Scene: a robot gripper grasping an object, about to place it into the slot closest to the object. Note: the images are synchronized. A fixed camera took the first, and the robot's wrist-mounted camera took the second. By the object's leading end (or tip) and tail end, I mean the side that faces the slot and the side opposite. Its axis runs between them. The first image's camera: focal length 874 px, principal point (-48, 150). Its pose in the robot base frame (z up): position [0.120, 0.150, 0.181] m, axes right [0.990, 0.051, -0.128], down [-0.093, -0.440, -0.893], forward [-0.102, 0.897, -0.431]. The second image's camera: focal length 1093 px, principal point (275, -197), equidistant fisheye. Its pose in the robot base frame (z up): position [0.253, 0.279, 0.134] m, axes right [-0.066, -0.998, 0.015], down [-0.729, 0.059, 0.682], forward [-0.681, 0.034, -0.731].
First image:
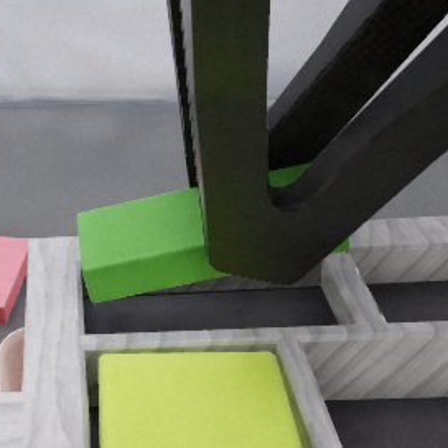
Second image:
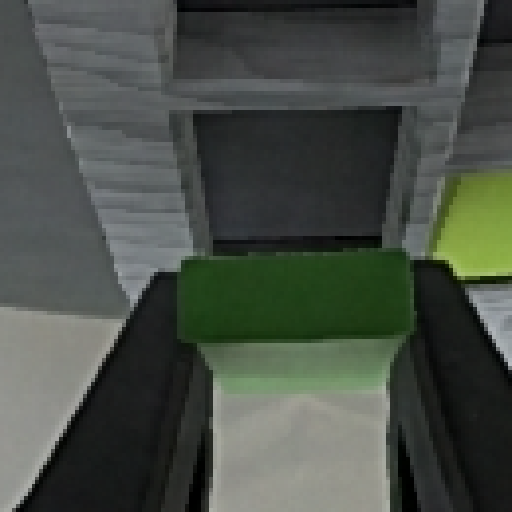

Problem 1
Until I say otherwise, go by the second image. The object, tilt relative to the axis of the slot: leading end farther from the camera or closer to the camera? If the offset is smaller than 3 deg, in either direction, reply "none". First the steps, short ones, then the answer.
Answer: If it were straight, the object would be seen about 69° from end-on
It's seen about 79° from end-on
Its tail end leans 79 - 69 = 10° farther from the camera, so its leading end points closer to the camera
=> Closer
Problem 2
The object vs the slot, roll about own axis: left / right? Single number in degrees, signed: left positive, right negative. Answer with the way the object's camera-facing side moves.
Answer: 2
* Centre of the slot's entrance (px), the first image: (207, 290)
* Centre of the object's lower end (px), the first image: (207, 248)
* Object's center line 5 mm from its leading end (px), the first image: (202, 224)
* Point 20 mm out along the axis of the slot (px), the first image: (207, 193)
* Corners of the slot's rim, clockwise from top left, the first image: (78, 262), (324, 250), (360, 323), (80, 332)
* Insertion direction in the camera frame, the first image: [0.13, 0.89, 0.43]
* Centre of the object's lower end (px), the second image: (298, 299)
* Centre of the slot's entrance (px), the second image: (299, 223)
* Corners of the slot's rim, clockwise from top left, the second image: (175, 114), (426, 108), (387, 296), (207, 300)
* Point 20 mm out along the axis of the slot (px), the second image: (304, 404)
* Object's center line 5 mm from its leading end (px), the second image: (300, 347)
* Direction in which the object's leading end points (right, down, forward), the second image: [-0.03, -0.80, 0.60]
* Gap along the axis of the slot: 8.7 mm
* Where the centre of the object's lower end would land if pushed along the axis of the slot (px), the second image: (296, 222)
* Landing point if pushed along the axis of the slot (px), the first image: (207, 289)
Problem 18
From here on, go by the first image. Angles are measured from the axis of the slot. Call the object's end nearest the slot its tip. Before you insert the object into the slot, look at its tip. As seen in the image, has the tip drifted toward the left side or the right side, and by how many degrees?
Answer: The right side, 10 degrees
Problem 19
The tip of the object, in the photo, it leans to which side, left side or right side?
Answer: right
